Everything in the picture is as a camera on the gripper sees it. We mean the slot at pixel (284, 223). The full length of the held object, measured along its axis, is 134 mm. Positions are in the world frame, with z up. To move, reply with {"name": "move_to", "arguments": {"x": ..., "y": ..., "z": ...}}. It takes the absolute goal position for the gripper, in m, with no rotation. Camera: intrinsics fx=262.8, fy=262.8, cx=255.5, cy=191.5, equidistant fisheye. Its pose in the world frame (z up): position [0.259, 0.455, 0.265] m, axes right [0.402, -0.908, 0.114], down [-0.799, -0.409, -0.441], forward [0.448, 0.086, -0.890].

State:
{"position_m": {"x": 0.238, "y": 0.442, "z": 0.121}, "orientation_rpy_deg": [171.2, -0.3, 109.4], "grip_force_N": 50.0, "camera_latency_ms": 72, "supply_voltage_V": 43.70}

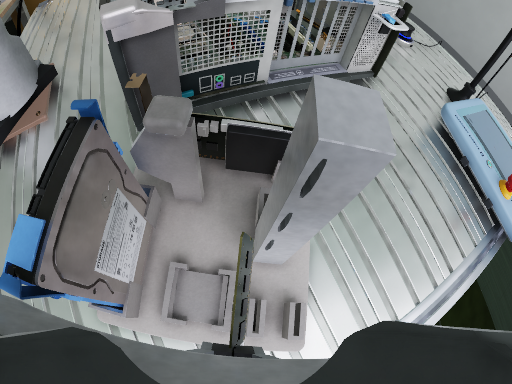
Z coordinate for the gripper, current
0.121
